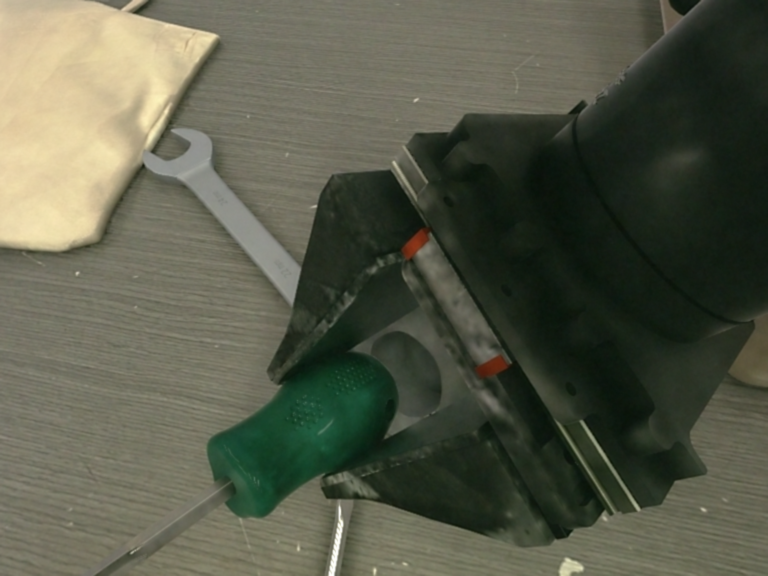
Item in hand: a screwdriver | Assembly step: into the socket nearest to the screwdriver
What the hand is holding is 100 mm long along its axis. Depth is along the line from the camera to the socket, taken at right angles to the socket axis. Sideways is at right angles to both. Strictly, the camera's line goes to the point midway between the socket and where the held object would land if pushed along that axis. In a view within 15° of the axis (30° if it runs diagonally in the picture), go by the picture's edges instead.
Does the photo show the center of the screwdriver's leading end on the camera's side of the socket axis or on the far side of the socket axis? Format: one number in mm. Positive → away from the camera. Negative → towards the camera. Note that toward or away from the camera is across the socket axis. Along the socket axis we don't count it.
-2.6

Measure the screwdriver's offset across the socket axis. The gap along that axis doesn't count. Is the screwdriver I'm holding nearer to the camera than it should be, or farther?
It's nearer than it should be.

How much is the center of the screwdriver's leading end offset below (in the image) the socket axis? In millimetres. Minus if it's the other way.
-3.1

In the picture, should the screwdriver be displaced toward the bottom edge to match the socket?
Yes

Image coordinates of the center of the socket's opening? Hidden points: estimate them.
[404, 374]

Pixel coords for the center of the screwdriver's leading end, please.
[373, 383]

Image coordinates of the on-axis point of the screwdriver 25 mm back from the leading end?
[323, 419]

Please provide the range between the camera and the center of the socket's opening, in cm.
18.6 cm

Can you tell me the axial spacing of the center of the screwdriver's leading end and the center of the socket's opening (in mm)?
17.9

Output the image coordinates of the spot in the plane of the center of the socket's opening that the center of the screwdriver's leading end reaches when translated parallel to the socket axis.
[404, 365]
